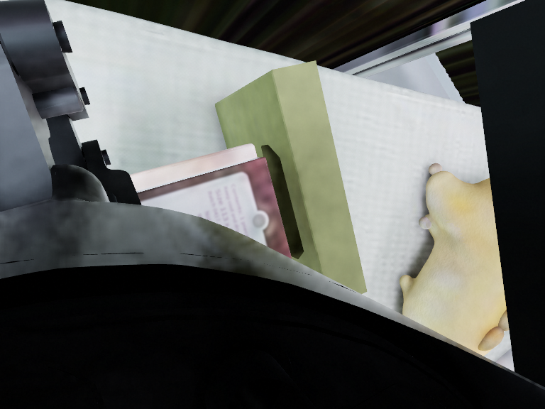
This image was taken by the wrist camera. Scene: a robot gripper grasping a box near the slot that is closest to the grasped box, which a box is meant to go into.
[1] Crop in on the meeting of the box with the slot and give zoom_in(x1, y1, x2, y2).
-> zoom_in(170, 0, 500, 330)
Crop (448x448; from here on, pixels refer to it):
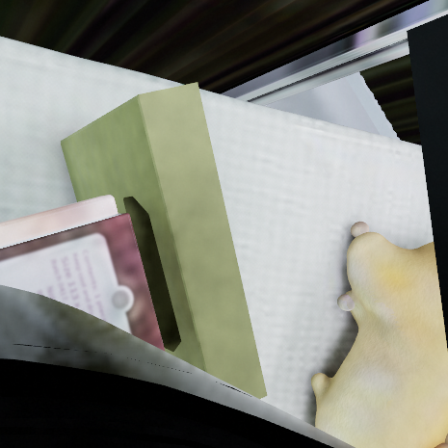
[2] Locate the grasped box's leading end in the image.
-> [137, 285]
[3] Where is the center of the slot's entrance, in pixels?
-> [153, 276]
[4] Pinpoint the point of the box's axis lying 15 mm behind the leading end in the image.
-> [100, 298]
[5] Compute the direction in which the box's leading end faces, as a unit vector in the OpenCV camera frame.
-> [0.87, -0.31, 0.38]
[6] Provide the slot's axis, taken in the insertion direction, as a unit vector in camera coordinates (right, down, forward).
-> [0.88, -0.32, 0.37]
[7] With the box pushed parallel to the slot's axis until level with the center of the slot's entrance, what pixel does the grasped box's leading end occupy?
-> [176, 270]
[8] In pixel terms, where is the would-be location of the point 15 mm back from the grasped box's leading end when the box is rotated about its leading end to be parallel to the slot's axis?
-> [100, 298]
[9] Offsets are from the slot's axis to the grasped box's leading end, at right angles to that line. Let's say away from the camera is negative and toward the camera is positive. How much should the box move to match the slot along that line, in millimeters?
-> -23.1 mm
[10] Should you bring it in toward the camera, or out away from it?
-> Out away from it
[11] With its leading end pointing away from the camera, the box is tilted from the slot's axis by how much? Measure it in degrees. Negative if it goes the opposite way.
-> 1
